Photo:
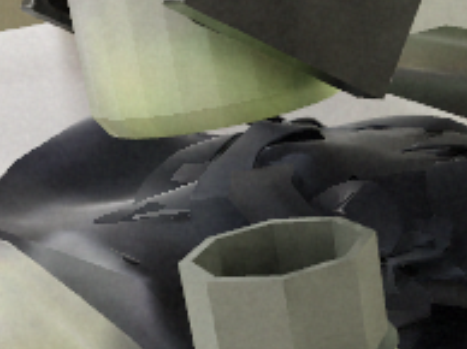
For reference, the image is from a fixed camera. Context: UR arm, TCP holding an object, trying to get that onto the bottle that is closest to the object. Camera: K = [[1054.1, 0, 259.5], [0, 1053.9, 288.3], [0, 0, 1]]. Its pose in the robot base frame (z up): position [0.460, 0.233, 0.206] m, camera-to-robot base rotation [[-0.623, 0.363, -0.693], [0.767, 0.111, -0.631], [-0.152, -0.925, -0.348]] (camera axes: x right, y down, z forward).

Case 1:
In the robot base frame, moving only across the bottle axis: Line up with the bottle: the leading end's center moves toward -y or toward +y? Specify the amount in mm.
0.4 mm +y

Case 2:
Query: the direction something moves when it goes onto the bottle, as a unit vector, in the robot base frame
[0.00, 0.00, -1.00]

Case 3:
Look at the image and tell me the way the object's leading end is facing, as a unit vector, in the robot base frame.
[0.00, 0.04, -1.00]

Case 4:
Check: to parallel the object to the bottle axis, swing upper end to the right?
yes

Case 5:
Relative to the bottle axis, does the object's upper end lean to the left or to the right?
left

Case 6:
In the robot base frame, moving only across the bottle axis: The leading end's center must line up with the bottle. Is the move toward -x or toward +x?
-x

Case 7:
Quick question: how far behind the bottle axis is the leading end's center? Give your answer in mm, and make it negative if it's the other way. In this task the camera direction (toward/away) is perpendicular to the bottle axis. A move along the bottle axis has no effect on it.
-3.0

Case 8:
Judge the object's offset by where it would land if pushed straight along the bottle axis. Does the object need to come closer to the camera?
No.

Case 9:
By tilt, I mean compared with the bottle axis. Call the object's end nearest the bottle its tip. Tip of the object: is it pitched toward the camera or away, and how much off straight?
Toward, 2°

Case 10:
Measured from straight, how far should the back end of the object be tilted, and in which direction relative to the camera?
2°, toward the camera
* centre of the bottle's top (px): (276, 246)
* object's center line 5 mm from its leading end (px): (216, 62)
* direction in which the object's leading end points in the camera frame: [0.18, 0.93, 0.32]
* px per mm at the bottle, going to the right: 8.5
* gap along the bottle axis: 17.8 mm
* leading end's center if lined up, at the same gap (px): (253, 97)
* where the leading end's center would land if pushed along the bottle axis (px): (250, 259)
